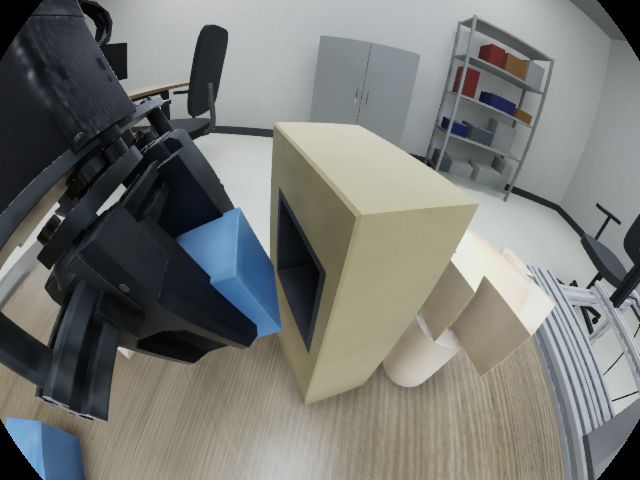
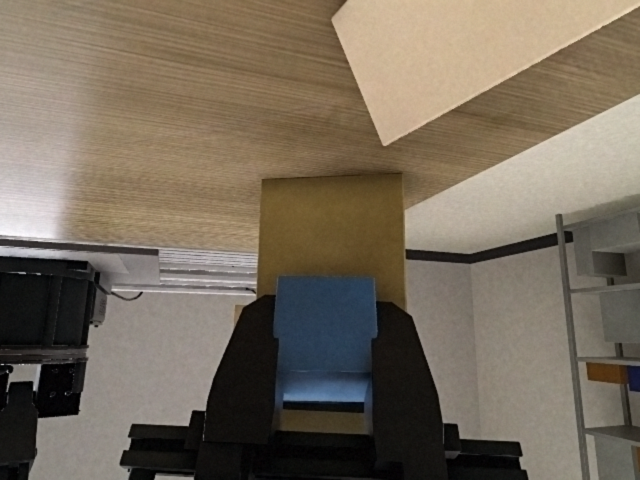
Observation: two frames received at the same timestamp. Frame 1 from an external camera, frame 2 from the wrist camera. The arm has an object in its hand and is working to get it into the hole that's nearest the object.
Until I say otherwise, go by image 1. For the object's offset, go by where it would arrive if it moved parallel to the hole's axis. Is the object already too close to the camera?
No
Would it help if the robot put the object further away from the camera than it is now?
No
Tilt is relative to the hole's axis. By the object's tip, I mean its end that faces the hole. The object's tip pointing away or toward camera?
toward
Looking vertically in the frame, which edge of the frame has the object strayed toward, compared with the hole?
The top edge
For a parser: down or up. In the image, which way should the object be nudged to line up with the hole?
down
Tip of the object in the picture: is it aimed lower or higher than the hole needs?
higher
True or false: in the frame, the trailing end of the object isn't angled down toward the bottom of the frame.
False
